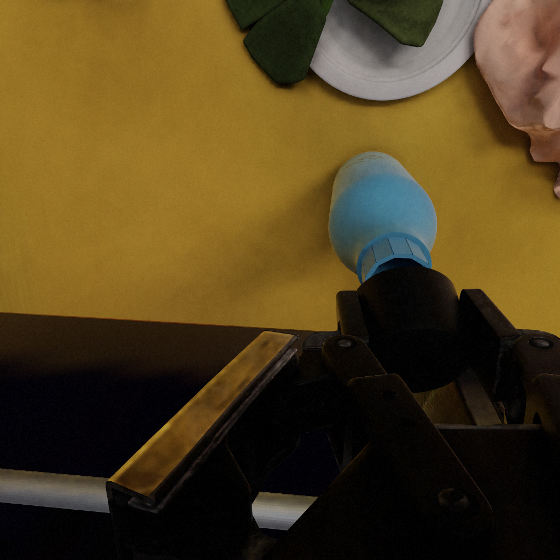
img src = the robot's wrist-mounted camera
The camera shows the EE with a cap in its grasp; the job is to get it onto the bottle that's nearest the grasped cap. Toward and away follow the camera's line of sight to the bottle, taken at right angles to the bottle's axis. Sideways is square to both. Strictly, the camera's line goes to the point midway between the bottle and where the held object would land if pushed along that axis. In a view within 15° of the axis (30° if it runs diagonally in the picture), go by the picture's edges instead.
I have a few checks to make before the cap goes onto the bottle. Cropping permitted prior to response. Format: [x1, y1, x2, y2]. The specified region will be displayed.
[270, 150, 530, 410]
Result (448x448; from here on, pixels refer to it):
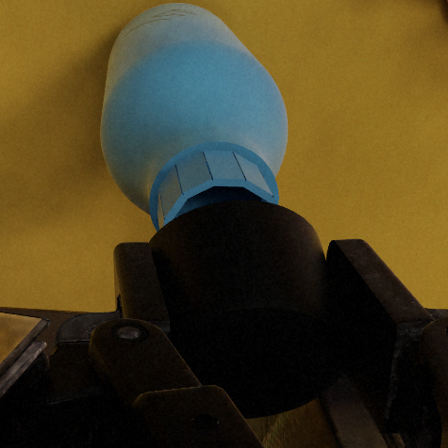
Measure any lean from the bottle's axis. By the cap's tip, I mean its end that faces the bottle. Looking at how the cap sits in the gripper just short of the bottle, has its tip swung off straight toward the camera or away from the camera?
Its tip has swung 22.8° toward the camera.
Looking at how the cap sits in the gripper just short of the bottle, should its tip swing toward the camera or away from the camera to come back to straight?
Its tip should swing 22.8° away from the camera.
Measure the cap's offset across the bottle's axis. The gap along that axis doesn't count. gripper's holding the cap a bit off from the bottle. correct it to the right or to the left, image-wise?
to the right
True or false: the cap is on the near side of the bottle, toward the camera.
True
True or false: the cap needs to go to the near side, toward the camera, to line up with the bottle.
False
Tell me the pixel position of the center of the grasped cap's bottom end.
(229, 263)
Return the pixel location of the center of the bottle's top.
(223, 236)
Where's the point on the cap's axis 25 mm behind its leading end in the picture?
(248, 360)
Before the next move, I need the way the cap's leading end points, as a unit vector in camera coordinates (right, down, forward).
[0.04, -0.70, 0.71]
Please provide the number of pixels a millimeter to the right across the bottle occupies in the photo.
4.0
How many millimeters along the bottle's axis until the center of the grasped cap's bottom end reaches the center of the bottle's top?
38.3 mm
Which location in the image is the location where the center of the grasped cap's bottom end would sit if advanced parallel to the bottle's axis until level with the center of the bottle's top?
(209, 201)
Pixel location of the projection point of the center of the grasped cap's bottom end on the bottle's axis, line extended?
(246, 303)
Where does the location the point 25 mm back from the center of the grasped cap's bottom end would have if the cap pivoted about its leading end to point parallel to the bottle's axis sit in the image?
(247, 320)
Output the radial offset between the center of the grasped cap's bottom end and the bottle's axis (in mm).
10.3 mm
